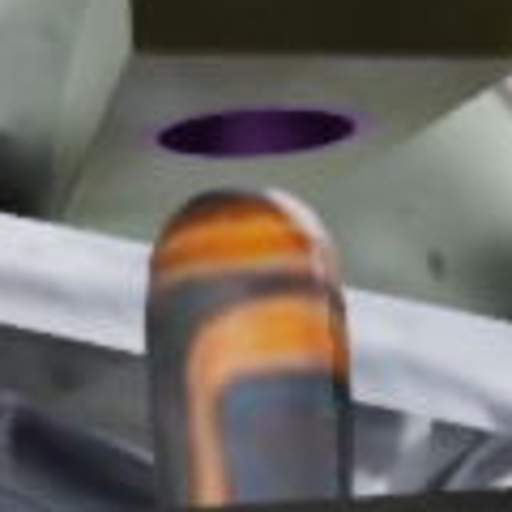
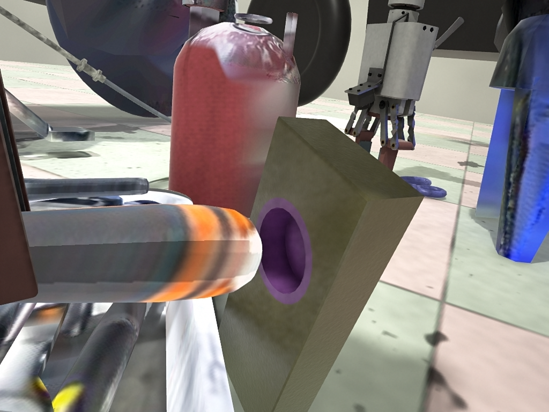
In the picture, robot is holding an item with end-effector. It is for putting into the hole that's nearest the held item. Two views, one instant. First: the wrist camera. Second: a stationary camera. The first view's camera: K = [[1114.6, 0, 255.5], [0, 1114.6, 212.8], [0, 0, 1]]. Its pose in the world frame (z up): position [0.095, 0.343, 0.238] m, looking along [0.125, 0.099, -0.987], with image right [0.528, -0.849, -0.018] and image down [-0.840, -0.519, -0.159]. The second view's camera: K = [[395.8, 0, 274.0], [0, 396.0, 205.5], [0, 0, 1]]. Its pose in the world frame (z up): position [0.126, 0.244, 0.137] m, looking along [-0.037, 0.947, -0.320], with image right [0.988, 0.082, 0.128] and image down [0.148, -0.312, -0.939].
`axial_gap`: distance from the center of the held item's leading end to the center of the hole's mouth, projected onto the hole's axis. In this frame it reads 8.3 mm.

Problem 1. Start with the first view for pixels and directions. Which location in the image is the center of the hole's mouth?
(256, 135)

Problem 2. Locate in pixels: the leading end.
(238, 193)

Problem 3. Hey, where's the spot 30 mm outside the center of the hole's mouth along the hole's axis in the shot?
(269, 344)

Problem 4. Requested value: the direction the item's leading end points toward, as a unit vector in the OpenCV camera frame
[-0.06, -0.96, 0.26]

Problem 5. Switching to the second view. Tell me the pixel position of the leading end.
(253, 249)

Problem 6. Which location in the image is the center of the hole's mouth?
(280, 250)

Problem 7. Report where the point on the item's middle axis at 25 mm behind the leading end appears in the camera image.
(179, 251)

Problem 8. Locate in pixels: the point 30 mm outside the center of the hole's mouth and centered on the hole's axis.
(193, 262)

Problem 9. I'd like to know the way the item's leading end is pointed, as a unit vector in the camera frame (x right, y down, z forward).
[0.83, 0.03, 0.55]

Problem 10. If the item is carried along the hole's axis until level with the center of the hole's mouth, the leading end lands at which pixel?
(275, 246)

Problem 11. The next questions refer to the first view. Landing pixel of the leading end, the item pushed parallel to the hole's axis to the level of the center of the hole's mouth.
(234, 136)

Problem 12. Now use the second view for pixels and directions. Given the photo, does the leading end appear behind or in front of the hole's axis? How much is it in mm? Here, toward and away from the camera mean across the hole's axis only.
2.7 mm behind

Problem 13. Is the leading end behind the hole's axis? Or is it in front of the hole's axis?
Behind

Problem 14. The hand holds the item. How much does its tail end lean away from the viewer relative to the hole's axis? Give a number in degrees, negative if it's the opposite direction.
-2.9

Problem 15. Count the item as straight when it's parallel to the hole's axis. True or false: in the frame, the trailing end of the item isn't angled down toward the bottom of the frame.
True

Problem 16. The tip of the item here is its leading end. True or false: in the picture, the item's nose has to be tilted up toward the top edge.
True

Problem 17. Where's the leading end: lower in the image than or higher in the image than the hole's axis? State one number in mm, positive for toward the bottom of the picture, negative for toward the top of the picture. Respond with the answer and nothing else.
-1.5
